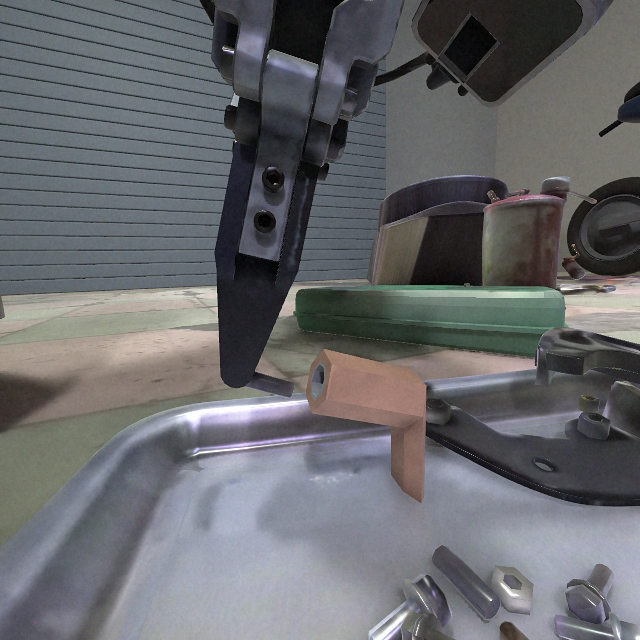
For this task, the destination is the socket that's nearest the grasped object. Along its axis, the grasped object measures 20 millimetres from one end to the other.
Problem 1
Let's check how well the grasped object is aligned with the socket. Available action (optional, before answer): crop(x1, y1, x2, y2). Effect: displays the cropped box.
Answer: crop(220, 340, 330, 450)
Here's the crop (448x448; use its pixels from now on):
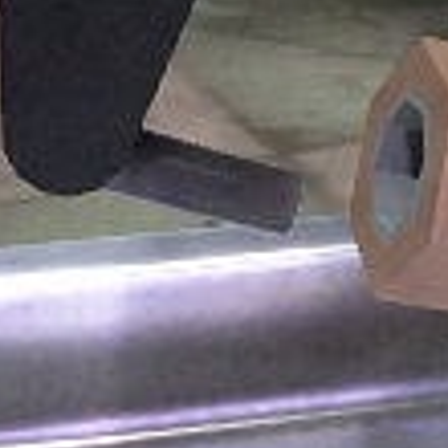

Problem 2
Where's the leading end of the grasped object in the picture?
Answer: (291, 205)

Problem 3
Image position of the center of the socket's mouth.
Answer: (397, 164)

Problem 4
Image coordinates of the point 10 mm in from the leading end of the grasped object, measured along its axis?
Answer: (163, 171)

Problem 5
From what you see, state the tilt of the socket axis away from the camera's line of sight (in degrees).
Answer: 68

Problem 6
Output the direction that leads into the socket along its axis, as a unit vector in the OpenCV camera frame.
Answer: [0.91, 0.25, 0.34]

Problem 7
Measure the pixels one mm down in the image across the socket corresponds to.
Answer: 13.4

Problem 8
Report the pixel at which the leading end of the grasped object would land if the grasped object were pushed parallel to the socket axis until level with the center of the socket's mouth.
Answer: (378, 221)

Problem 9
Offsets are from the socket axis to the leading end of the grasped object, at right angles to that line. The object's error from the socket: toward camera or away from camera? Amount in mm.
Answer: Away from camera, 2 mm.

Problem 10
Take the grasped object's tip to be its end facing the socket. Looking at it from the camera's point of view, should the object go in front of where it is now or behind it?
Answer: front

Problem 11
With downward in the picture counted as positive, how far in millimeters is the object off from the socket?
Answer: +4 mm
